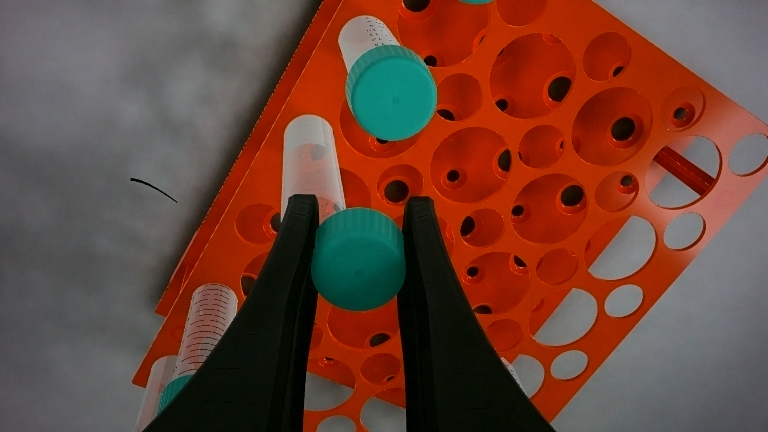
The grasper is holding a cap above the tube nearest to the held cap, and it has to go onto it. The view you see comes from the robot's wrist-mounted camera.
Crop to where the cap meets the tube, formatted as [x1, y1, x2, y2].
[230, 130, 470, 370]
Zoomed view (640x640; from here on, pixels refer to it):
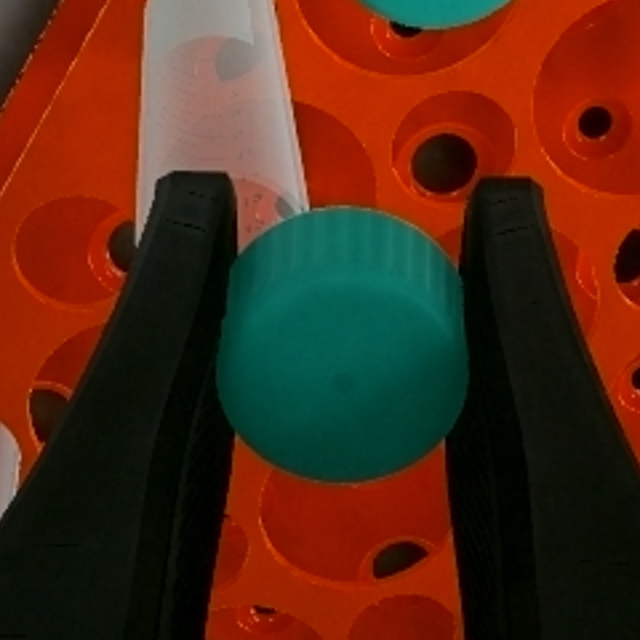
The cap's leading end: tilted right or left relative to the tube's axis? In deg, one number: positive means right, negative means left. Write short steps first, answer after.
Leading end at (343, 318)
10 mm back along its center line: (342, 379)
If it were straight, that would be at (355, 380)
The difference has a component of 12.2 px left
At about 12.58 px/mm, that's 12.2 / 12.58 = 1.0 mm
Its tail end leans asin(1.0 / 10) = 6° that way, so its leading end points right
Final answer: +6
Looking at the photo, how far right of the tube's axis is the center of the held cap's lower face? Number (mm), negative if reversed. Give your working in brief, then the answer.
Leading end at (343, 318), tube at (225, 250)
Gap along the axis ≈ 18.0 mm
Pushed straight on, it lands at (326, 223)
Its miss has a component of 102.9 px right
Scale that way ≈ 10.69 px/mm
Offset = 102.9 / 10.69 = 9.6 mm
Final answer: +9.6
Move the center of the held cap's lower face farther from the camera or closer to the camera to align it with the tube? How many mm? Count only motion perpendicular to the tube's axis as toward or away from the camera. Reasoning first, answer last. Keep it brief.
Leading end at (343, 318), tube at (225, 250)
Gap along the axis ≈ 18.0 mm
Pushed straight on, it lands at (326, 223)
Its miss has a component of 14.5 px closer to the camera
Scale that way ≈ 9.48 px/mm
Offset = 14.5 / 9.48 = 1.5 mm
Final answer: 1.5 mm farther
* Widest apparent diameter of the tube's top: 180 px
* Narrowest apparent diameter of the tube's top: 156 px
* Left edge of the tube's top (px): (135, 262)
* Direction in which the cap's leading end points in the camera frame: [-0.03, -0.43, 0.90]
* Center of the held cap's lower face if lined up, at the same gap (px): (232, 348)
